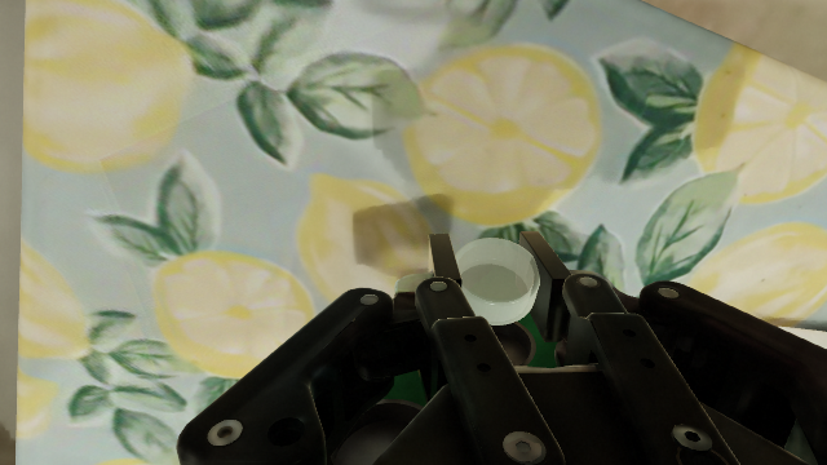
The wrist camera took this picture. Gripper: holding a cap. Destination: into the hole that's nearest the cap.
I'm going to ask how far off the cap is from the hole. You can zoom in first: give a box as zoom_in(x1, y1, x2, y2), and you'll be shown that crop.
zoom_in(400, 210, 580, 390)
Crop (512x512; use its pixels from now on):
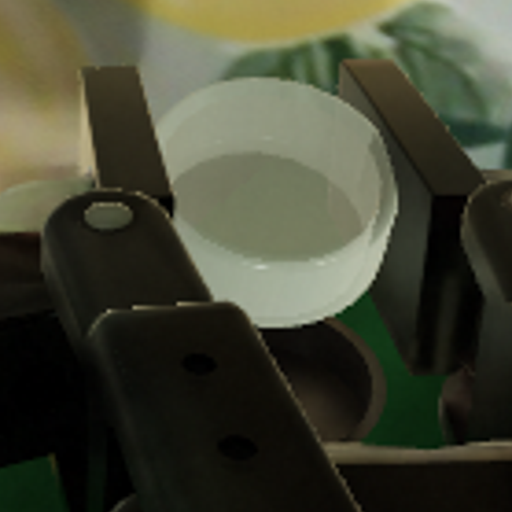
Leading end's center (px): [259, 230]
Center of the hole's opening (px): [246, 372]
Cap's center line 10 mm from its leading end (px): [270, 174]
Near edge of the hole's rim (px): [241, 458]
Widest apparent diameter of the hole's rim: 249 px
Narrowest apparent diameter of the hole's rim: 159 px
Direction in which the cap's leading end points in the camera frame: [0.00, 0.71, 0.70]
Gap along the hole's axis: 23.3 mm
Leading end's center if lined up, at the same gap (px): [256, 216]
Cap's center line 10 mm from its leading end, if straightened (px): [264, 156]
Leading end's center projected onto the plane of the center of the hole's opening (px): [250, 388]

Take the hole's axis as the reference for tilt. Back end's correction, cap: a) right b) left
b

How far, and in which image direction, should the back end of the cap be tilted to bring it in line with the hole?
4.3° to the left

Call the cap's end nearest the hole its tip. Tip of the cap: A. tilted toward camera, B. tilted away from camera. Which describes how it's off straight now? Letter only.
B

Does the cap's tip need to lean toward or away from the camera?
It needs to lean toward the camera.

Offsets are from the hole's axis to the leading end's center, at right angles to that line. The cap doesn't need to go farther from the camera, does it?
Yes, it does.

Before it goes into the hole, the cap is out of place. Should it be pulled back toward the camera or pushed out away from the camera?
Pushed out
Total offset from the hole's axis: 3.1 mm
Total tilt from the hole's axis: 18.4 degrees
